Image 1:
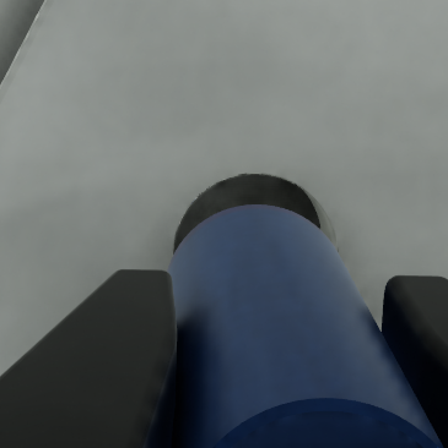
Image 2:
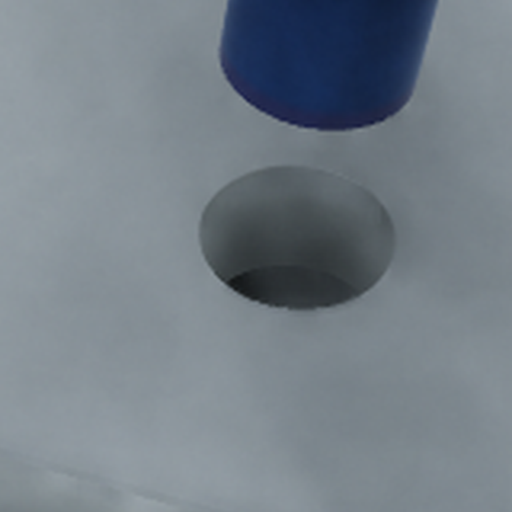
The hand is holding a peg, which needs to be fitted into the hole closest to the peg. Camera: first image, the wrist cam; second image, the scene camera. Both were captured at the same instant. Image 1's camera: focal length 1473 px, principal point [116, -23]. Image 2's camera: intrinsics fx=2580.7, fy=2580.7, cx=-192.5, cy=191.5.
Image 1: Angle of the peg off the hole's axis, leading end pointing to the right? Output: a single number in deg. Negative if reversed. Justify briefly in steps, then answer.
Leading end at [255, 293]
30 mm back along its center line: [295, 414]
If it were straight, that would be at [288, 366]
The difference has a component of 7.2 px to the right
At about 14.95 px/mm, that's 7.2 / 14.95 = 0.5 mm
Its back end leans asin(0.5 / 30) = 1° that way, so its leading end points to the left
Answer: -1
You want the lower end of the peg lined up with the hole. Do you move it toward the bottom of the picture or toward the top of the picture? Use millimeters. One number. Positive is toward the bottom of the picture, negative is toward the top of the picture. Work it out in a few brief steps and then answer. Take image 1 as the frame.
Leading end at [255, 293], hole at [255, 256]
Gap along the axis ≈ 22.3 mm
Pushed straight in, it lands at [239, 258]
Its miss has a component of 1.7 px toward the bottom of the picture
Scale that way ≈ 9.81 px/mm
Offset = 1.7 / 9.81 = 0.2 mm
Answer: -0.2
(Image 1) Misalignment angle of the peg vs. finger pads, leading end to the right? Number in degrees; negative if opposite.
0
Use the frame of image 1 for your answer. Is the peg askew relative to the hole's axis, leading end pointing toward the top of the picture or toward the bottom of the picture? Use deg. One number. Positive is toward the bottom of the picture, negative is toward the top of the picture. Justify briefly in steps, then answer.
Leading end at [255, 293]
30 mm back along its center line: [295, 414]
If it were straight, that would be at [288, 366]
The difference has a component of 49.3 px toward the bottom of the picture
At about 15.07 px/mm, that's 49.3 / 15.07 = 3.3 mm
Its back end leans asin(3.3 / 30) = 6° that way, so its leading end points toward the top of the picture
Answer: -6
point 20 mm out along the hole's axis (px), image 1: [271, 287]
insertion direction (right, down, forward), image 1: [0.02, 0.05, 1.00]
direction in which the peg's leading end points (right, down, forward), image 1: [0.01, -0.06, 1.00]
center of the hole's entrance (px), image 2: [296, 234]
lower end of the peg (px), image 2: [316, 65]
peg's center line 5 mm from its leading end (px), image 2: [327, 19]
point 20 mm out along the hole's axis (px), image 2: [309, 72]
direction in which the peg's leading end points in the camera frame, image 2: [-0.02, 0.70, 0.72]
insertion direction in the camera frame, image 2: [0.09, 0.68, 0.73]
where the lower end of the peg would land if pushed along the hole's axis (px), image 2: [302, 247]
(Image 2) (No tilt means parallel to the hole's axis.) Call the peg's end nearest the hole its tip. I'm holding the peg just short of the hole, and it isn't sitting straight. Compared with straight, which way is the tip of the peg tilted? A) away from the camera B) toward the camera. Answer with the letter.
B
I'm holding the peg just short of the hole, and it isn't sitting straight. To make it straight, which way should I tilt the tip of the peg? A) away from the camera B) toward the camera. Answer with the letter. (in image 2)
A
